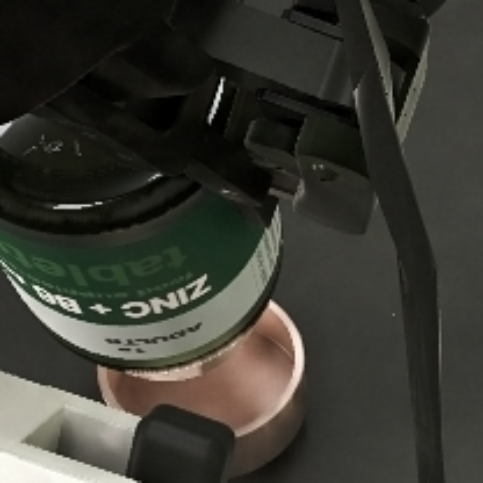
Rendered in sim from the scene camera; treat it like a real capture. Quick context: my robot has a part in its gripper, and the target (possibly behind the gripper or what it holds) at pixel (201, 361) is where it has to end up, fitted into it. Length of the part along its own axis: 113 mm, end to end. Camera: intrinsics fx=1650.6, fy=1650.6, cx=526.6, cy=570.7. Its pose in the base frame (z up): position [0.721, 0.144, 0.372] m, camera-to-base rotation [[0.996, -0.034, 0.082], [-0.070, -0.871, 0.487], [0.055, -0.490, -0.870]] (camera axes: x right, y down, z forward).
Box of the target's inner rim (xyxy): [106, 288, 294, 438]
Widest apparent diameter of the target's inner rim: 189 px
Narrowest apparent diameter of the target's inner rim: 150 px
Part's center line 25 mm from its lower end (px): (152, 253)
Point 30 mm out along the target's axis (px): (186, 287)
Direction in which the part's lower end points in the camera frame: [-0.06, 0.21, 0.98]
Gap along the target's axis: 15.0 mm
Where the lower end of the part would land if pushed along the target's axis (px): (175, 329)
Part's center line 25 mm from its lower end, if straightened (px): (154, 227)

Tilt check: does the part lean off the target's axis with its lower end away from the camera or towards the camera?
Away

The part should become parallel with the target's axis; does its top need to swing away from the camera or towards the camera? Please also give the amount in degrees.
16.6° away

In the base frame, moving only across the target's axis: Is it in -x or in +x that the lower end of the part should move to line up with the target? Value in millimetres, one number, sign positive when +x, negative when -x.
6.9

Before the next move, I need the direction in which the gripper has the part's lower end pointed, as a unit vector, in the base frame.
[0.01, 0.29, -0.96]

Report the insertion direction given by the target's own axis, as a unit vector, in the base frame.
[0.00, 0.00, -1.00]

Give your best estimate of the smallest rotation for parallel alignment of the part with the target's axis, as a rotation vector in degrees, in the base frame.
[-17, 1, 0]

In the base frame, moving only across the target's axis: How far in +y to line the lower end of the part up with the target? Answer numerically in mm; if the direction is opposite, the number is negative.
-10.7

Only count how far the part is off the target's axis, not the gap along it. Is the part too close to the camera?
No.

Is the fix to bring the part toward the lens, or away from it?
Toward the lens, 11.8 mm.

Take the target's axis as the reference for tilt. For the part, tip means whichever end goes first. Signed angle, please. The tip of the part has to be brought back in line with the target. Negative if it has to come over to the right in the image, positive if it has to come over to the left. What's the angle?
4.0°
